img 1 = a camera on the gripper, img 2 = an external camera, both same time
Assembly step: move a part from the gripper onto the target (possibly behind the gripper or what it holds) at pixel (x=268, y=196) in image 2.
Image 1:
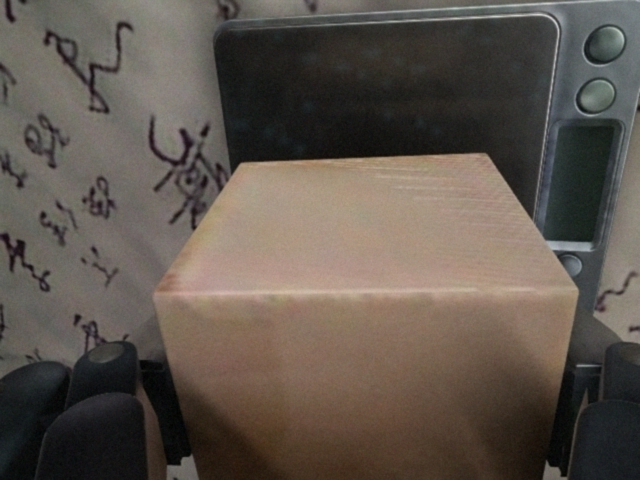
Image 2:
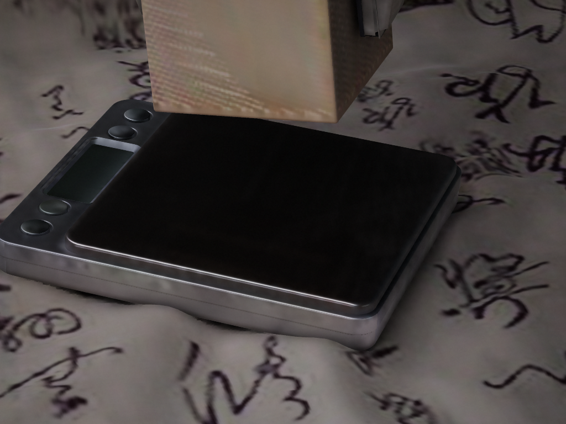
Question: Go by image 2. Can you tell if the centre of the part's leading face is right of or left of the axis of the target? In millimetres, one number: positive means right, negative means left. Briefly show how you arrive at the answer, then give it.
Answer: Leading end at [276, 80], target at [268, 196]
Gap along the axis ≈ 37.8 mm
Pushed straight on, it lands at [270, 185]
Its miss has a component of 2.2 px right
Scale that way ≈ 3.12 px/mm
Offset = 2.2 / 3.12 = 0.7 mm
Final answer: +0.7
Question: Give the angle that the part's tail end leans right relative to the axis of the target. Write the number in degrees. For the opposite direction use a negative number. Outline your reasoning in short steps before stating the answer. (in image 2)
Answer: Leading end at [276, 80]
20 mm back along its center line: [270, 20]
If it were straight, that would be at [279, 22]
The difference has a component of 8.3 px left
At about 3.23 px/mm, that's 8.3 / 3.23 = 2.6 mm
Its tail end leans asin(2.6 / 20) = 7° that way, so its leading end points right
Final answer: -7
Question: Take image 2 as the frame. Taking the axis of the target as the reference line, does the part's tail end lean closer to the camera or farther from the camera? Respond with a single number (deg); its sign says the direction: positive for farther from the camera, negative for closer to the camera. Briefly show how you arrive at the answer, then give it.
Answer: Leading end at [276, 80]
20 mm back along its center line: [270, 20]
If it were straight, that would be at [279, 22]
The difference has a component of 1.7 px farther from the camera
At about 1.37 px/mm, that's 1.7 / 1.37 = 1.2 mm
Its tail end leans asin(1.2 / 20) = 3° that way, so its leading end points closer to the camera
Final answer: +3
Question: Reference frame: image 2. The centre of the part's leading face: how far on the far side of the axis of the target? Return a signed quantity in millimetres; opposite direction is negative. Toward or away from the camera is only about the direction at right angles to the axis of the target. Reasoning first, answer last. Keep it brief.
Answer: Image 2: leading end at [276, 80], target at [268, 196]
Image 1: leading end at [363, 263], target at [375, 187]
Let g be the gap along the axis, d the offset away from image 2's camera, and s the offset to the right in image 2
s ≈ 0.7 mm
In image 2 it looks 36.5 mm out along the axis: 0.87 g + 0.49 d = 36.5
In image 1 it looks 4.0 mm across the axis (right is positive): 0.61 d - 0.79 s = 4.0
Solving: g = 37.8 mm, d = 7.5 mm
Final answer: +7.5
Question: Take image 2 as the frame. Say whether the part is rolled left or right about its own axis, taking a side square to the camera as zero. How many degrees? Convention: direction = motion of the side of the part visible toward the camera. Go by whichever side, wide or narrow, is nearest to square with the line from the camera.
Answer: Left, 21 degrees
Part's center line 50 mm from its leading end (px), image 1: [362, 401]
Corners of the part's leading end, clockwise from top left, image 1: [239, 161], [487, 151], [470, 350], [266, 350]
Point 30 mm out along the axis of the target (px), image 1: [361, 226]
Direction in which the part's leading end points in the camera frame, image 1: [0.08, -0.46, 0.88]
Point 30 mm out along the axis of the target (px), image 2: [272, 112]
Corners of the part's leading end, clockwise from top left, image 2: [220, 39], [394, 49], [337, 125], [152, 112]
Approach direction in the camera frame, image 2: [-0.05, 0.87, 0.50]
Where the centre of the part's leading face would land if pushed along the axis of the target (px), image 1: [380, 208]
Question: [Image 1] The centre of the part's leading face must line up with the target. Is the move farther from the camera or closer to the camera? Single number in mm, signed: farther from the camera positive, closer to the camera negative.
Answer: -6.5
